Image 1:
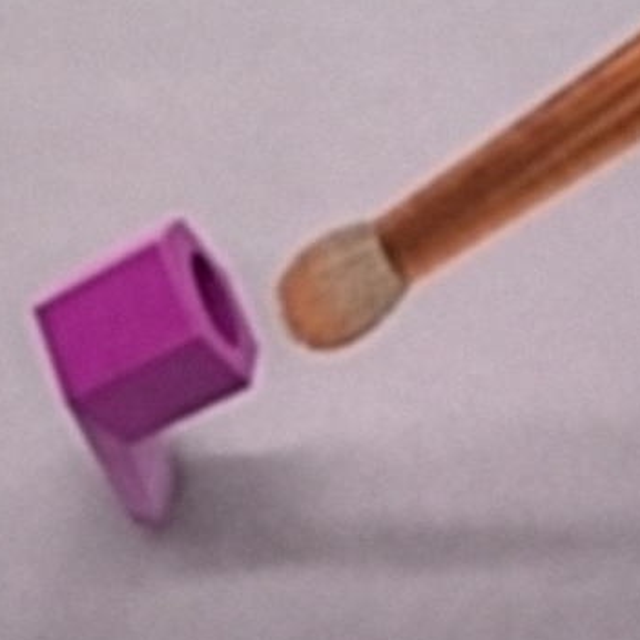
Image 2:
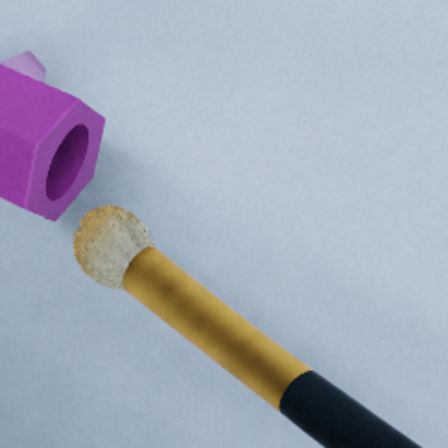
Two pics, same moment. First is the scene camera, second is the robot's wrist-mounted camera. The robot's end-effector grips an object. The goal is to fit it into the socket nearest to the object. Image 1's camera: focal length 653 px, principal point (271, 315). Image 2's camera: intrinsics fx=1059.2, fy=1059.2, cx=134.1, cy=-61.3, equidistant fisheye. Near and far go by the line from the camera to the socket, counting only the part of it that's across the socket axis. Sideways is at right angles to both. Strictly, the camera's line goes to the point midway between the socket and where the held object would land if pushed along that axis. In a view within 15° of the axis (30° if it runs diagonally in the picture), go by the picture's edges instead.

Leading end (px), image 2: (86, 223)
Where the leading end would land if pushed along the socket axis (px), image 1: (227, 349)
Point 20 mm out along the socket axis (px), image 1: (361, 223)
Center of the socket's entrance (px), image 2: (67, 162)
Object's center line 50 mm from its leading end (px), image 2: (291, 385)
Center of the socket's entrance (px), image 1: (215, 298)
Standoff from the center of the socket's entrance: 7.9 mm
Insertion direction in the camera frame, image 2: [-0.84, -0.28, 0.47]
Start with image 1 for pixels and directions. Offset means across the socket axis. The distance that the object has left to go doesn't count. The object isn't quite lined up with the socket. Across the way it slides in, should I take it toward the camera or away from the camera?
away
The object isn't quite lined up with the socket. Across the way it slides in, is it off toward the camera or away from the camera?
toward
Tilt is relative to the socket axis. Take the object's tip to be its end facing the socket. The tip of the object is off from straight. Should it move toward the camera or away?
toward
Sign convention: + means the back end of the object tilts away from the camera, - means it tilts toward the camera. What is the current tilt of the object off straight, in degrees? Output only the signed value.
-21
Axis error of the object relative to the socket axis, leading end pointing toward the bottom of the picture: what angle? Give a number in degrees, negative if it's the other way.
7
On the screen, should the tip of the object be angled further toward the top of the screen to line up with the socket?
Yes
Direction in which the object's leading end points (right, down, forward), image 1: [-0.69, 0.47, 0.55]
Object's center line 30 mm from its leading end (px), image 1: (526, 162)
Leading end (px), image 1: (287, 320)
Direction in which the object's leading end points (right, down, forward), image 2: [-0.59, -0.26, 0.76]
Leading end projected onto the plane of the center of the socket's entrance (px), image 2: (48, 205)
